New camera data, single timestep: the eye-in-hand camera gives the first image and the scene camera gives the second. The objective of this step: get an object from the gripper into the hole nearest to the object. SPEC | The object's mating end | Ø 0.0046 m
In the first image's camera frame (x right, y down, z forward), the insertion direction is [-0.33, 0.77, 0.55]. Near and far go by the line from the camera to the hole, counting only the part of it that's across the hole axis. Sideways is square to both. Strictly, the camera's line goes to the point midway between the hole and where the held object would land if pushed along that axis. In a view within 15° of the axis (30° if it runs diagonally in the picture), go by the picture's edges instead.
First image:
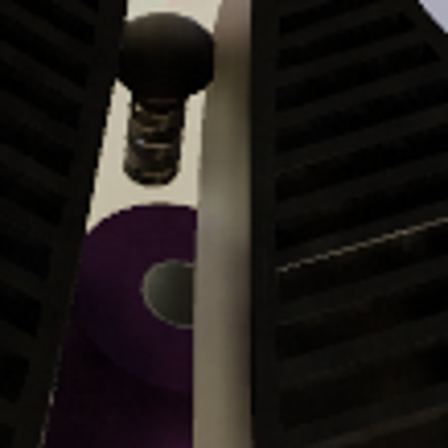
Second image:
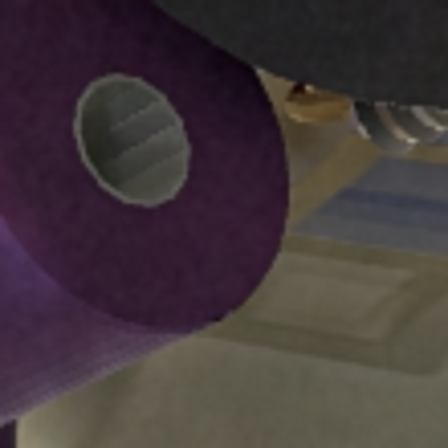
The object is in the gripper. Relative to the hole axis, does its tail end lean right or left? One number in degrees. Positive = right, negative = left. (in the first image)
-11.1

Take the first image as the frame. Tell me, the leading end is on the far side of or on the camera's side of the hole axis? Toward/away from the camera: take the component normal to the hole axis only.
far side
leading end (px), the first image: [149, 183]
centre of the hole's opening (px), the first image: [181, 293]
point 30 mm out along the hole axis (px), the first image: [295, 40]
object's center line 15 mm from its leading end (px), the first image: [164, 46]
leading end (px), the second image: [349, 124]
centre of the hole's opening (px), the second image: [132, 140]
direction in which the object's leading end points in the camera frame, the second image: [-0.62, 0.31, 0.72]
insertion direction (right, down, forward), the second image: [-0.46, 0.29, 0.84]
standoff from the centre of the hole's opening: 0.8 cm
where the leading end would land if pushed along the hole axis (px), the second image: [236, 183]
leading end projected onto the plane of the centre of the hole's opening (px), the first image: [122, 249]
